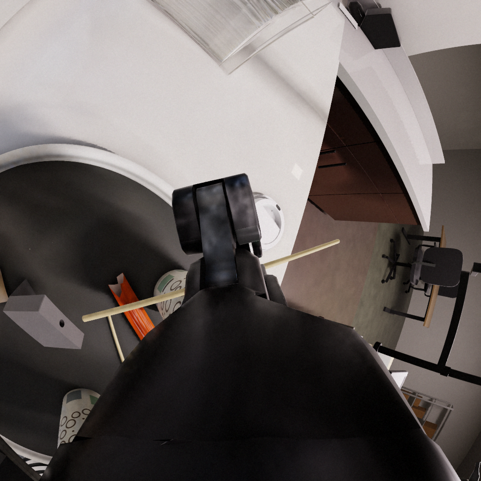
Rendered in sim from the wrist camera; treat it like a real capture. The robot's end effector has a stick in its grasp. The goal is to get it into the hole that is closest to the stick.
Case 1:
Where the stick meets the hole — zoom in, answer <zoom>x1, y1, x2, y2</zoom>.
<zoom>40, 280, 140, 380</zoom>
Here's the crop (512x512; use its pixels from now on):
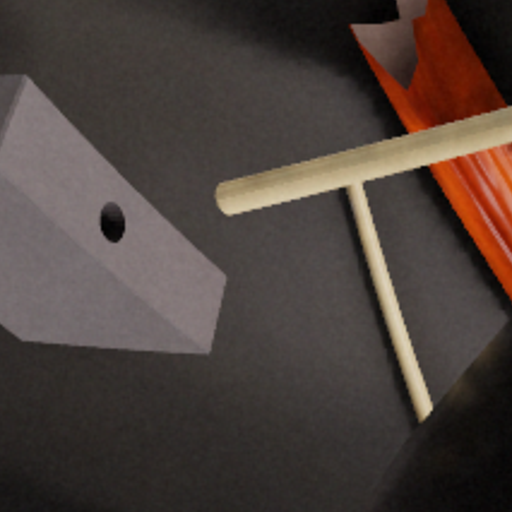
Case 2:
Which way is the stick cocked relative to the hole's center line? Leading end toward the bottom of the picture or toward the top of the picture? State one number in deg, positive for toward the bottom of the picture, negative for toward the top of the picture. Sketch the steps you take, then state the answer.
Leading end at [221, 199]
30 mm back along its center line: [400, 154]
If it were straight, that would be at [393, 194]
The difference has a component of 40.4 px toward the top of the picture
At about 7.24 px/mm, that's 40.4 / 7.24 = 5.6 mm
Its tail end leans asin(5.6 / 30) = 11° that way, so its leading end points toward the bottom of the picture
Final answer: 11
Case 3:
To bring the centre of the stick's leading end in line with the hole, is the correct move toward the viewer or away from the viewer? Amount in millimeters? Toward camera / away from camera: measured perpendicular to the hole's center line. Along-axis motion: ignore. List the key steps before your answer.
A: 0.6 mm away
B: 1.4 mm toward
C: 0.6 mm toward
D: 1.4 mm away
Leading end at [221, 199], hole at [112, 222]
Gap along the axis ≈ 21.5 mm
Pushed straight in, it lands at [116, 201]
Its miss has a component of 5.7 px away from the viewer
Scale that way ≈ 4.05 px/mm
Offset = 5.7 / 4.05 = 1.4 mm
Final answer: B
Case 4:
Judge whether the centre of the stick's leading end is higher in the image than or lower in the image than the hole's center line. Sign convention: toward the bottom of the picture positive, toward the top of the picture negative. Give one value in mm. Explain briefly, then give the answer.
Leading end at [221, 199], hole at [112, 222]
Gap along the axis ≈ 21.5 mm
Pushed straight in, it lands at [116, 201]
Its miss has a component of 21.4 px toward the top of the picture
Scale that way ≈ 6.62 px/mm
Offset = 21.4 / 6.62 = 3.2 mm
Final answer: -3.2
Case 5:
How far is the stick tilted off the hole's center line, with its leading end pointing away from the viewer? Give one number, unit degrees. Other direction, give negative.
-10
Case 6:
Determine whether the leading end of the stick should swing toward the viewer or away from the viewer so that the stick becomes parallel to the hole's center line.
Away
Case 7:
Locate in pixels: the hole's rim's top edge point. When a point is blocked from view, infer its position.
[111, 201]
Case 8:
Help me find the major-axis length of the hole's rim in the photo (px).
41
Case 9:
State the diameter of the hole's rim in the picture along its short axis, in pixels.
25
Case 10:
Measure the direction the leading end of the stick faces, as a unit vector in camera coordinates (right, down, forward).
[-0.93, 0.26, -0.26]
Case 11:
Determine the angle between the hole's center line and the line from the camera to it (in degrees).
48
